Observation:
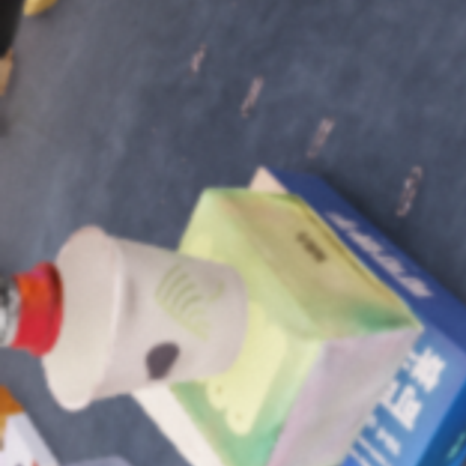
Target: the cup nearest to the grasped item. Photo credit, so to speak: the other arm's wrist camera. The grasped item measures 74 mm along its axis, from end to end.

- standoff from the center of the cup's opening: 13.5 mm
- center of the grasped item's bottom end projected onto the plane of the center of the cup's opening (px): (73, 307)
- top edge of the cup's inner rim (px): (85, 232)
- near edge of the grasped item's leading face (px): (65, 307)
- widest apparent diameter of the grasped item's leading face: 93 px
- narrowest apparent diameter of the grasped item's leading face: 33 px
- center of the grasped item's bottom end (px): (48, 308)
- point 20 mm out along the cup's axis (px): (38, 319)
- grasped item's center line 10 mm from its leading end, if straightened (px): (29, 308)
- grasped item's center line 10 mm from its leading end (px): (28, 309)

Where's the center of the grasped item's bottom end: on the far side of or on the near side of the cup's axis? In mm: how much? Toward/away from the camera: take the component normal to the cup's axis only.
Can't tell exactly from this view: probably between 1.0 mm to the near side and 12.0 mm to the far side. A closer look or another angle would help.
